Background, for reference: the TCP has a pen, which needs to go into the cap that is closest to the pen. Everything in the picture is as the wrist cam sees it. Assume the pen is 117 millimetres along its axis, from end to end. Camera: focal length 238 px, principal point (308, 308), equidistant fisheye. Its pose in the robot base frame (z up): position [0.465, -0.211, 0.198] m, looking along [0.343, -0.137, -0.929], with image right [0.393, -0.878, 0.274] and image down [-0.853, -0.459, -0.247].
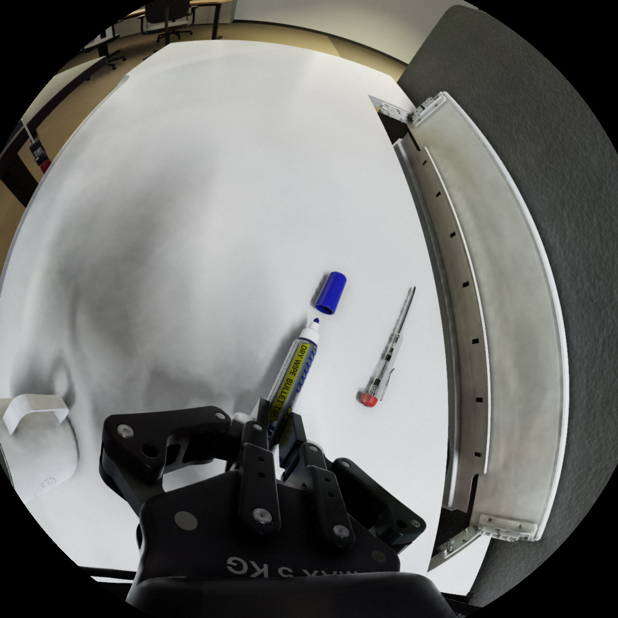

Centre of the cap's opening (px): (324, 309)
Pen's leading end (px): (317, 317)
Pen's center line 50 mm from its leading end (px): (294, 372)
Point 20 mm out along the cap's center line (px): (315, 330)
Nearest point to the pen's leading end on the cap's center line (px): (318, 321)
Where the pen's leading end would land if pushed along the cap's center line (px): (323, 304)
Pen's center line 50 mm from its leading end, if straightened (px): (292, 374)
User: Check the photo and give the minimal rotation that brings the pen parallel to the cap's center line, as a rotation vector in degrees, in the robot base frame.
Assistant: [0, -12, 2]
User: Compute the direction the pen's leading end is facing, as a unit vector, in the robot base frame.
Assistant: [0.98, -0.03, -0.20]
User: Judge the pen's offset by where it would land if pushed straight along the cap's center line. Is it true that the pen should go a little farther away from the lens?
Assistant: Yes
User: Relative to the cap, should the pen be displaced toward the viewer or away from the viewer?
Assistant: Away from the viewer
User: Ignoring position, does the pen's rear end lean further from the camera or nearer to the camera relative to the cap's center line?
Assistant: Nearer
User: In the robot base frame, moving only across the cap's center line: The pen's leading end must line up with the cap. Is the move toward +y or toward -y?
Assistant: -y
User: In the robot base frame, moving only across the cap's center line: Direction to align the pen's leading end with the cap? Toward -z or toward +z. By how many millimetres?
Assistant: -z, 9.2 mm
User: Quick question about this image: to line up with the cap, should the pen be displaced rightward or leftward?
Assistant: It should be displaced rightward.
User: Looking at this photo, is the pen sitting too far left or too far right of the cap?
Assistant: It's sitting too far left.
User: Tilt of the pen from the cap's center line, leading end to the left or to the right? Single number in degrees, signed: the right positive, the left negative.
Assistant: -1
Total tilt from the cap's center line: 12°
